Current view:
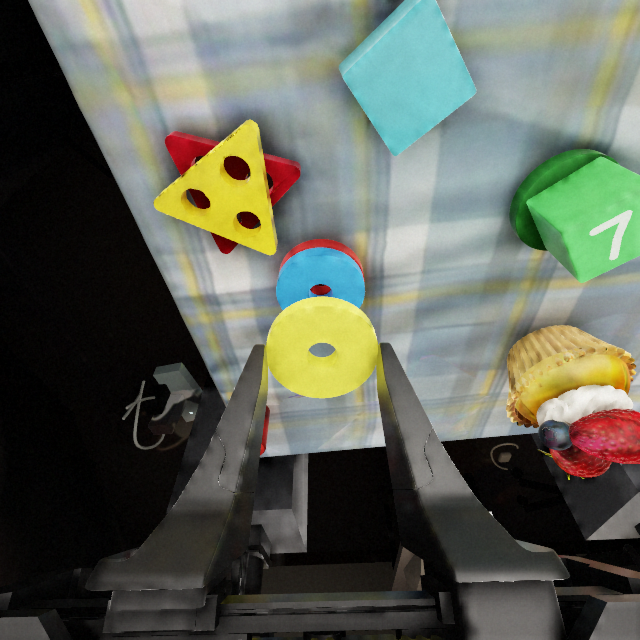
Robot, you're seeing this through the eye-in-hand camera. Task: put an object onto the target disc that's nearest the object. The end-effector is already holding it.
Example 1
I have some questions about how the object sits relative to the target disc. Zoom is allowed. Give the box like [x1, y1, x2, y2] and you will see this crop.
[240, 140, 500, 400]
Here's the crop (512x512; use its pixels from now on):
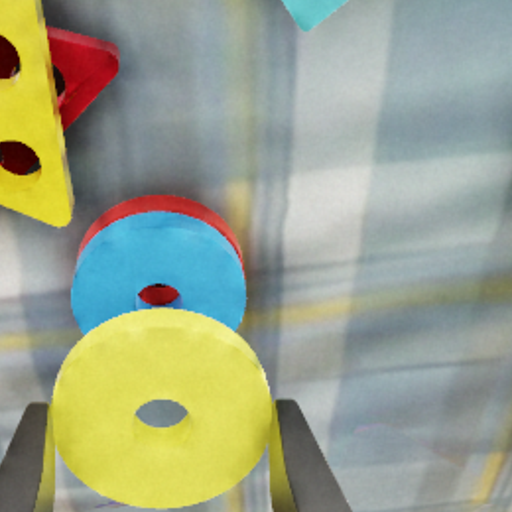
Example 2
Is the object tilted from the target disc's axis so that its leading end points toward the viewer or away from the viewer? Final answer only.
away
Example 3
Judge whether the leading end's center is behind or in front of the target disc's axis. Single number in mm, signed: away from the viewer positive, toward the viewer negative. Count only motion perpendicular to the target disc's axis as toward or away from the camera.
-2.9
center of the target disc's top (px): [158, 304]
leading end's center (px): [161, 403]
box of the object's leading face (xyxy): [54, 307, 267, 485]
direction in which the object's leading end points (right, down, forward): [-0.01, -0.50, 0.87]
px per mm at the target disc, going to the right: 4.0
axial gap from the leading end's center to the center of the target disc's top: 38.3 mm
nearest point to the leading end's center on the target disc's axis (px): [161, 412]
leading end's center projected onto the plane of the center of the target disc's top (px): [159, 294]
